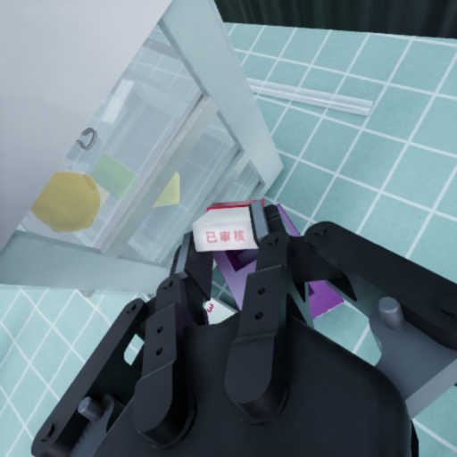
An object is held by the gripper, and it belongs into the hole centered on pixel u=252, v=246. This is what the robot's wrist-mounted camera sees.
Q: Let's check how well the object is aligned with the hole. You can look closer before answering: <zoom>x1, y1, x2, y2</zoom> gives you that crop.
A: <zoom>150, 130, 360, 340</zoom>
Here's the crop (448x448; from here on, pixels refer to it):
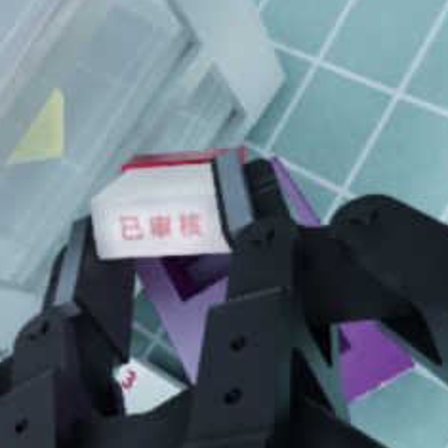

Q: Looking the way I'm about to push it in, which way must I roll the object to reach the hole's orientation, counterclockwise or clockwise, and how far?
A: Counterclockwise, 30°.

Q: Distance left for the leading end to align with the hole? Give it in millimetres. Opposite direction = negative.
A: -6.5

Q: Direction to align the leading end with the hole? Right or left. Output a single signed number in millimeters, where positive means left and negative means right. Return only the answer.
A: -6.5

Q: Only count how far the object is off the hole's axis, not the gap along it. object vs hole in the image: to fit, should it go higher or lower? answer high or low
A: low

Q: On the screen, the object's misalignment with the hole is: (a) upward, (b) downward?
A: (a) upward

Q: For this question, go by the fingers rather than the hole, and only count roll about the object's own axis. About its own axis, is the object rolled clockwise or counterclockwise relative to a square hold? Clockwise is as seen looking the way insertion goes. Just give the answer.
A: Clockwise

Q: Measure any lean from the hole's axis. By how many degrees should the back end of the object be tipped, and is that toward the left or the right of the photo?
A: 10°, toward the left.

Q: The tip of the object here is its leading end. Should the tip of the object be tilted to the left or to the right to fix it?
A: The tip should be tilted to the right.

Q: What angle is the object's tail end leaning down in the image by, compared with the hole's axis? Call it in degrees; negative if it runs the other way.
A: 28

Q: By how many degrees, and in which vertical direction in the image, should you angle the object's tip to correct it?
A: 28° down
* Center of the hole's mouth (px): (218, 247)
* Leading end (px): (191, 177)
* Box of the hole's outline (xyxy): [156, 191, 284, 303]
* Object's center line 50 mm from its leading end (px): (169, 212)
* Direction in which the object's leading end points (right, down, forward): [0.15, -0.23, 0.96]
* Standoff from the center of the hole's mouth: 8.4 mm
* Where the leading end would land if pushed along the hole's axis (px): (199, 183)
